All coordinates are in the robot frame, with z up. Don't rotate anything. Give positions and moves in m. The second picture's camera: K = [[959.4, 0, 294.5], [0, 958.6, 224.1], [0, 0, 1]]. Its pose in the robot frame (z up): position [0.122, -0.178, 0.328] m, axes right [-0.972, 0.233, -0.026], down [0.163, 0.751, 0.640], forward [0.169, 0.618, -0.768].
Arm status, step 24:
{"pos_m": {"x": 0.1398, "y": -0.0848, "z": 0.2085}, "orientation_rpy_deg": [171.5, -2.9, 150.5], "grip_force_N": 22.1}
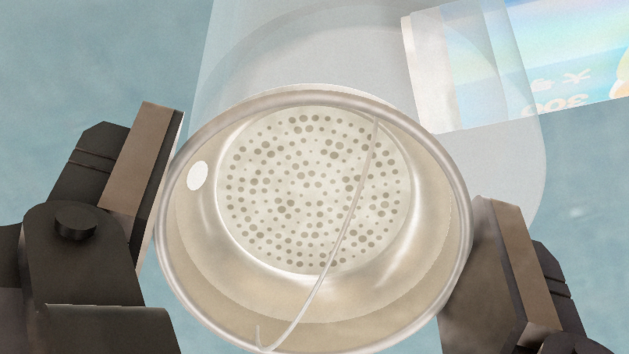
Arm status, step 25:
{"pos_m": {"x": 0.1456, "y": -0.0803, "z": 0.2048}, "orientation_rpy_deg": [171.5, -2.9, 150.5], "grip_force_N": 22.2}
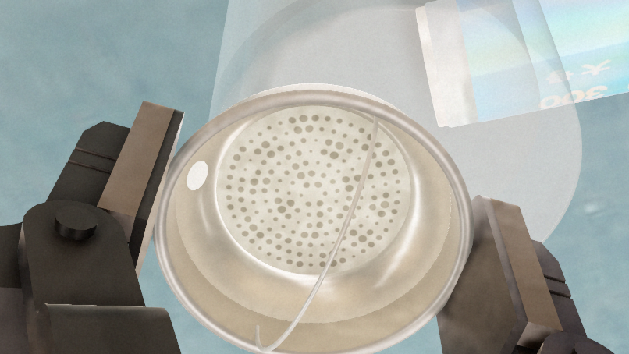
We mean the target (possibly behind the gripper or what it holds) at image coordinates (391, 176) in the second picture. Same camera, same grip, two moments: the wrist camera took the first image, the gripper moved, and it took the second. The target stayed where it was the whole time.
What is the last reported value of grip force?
22.2 N
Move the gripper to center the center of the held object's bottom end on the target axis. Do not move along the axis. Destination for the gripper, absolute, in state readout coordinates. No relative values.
{"x": 0.1320, "y": -0.0777, "z": 0.2048}
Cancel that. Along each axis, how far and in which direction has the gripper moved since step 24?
{"x": 0.0058, "y": 0.0045, "z": -0.0037}
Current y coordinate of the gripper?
-0.0803
